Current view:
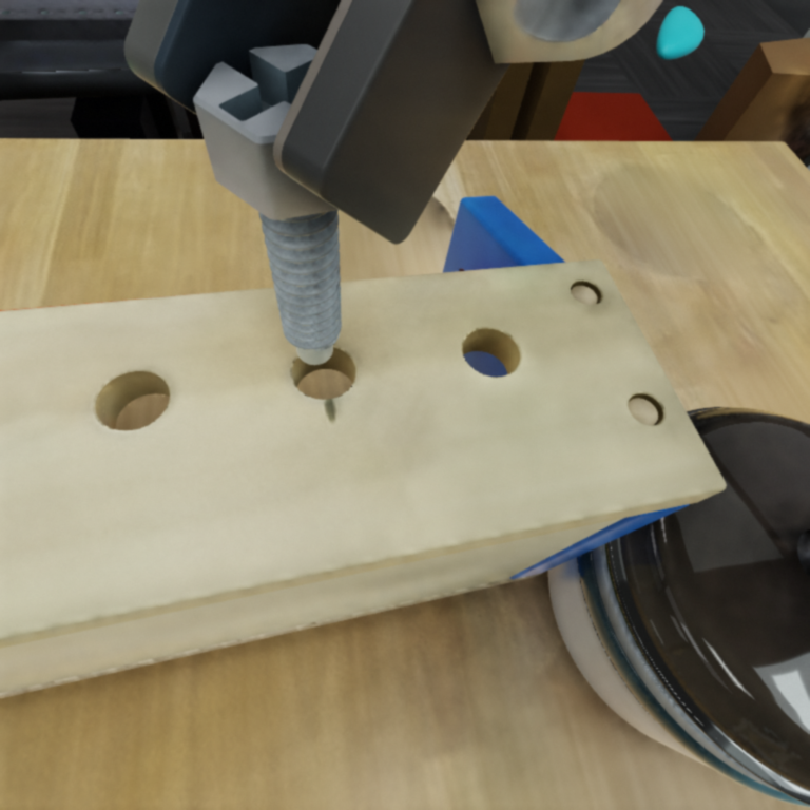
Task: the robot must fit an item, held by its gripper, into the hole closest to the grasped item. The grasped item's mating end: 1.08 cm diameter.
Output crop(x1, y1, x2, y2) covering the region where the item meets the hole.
crop(140, 170, 450, 480)
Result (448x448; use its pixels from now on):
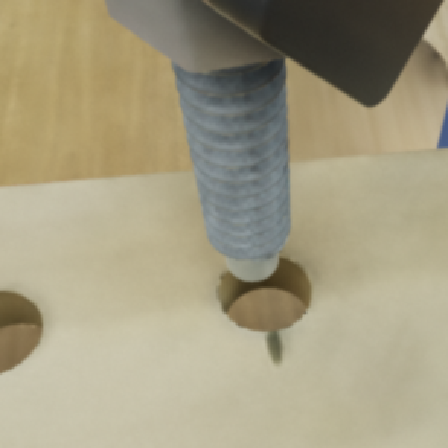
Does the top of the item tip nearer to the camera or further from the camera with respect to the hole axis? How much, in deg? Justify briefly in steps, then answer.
If it were straight, the item would be seen about 35° from end-on
It's seen about 35° from end-on
Its top leans 35 - 35 = 0°
Answer: 0°
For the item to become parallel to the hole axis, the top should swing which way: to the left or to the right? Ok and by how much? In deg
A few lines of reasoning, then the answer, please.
Lower end at [252, 262]
30 mm back along its center line: [233, 97]
If it were straight, that would be at [236, 95]
The difference has a component of 2.7 px to the left
At about 9.8 px/mm, that's 2.7 / 9.8 = 0.3 mm
Its top leans asin(0.3 / 30) = 1° that way, so its lower end points to the right
Answer: 1° right
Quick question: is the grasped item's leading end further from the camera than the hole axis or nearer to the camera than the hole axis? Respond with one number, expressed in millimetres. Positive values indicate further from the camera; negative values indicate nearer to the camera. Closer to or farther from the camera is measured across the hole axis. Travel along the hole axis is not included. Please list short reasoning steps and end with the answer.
Lower end at [252, 262], hole at [265, 290]
Gap along the axis ≈ 10.2 mm
Pushed straight in, it lands at [256, 300]
Its miss has a component of 8.7 px nearer to the camera
Scale that way ≈ 5.41 px/mm
Offset = 8.7 / 5.41 = 1.6 mm
Answer: -1.6
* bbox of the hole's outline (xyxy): [219, 254, 311, 330]
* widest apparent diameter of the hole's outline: 92 px
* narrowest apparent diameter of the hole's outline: 76 px
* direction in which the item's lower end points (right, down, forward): [-0.10, 0.47, 0.88]
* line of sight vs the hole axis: 33°
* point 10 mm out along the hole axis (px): [262, 253]
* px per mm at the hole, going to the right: 6.4
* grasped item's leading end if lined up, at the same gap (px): [262, 252]
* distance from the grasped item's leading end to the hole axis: 2.2 mm
